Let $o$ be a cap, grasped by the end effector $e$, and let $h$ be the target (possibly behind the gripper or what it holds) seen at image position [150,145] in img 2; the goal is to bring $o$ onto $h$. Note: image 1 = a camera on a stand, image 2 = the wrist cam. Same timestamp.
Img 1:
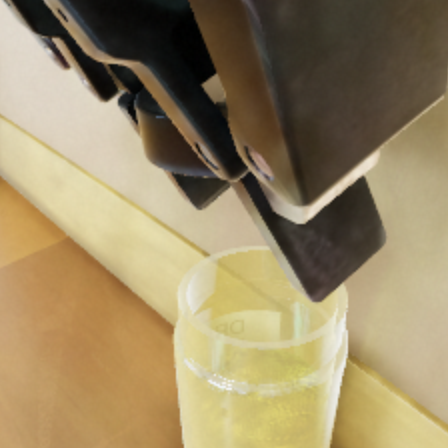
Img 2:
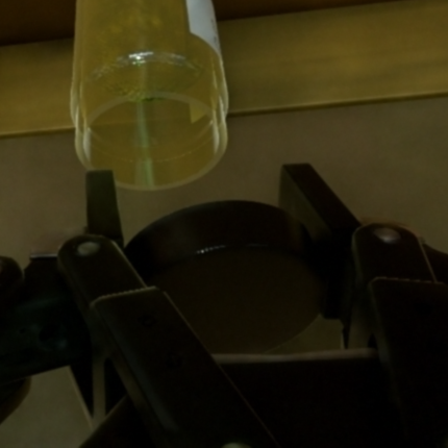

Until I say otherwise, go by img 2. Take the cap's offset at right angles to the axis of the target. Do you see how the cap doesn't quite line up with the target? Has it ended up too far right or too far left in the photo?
It's ended up too far right.
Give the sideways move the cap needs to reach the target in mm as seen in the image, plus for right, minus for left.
-12.2 mm
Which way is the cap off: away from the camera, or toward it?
away
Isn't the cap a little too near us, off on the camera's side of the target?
No
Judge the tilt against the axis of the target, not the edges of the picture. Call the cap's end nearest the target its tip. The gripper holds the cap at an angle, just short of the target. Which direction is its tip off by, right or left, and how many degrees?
Left, 6 degrees
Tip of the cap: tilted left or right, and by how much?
Left by 6°
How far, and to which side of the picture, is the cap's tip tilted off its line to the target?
6° to the left
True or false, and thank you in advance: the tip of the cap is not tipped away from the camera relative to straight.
False
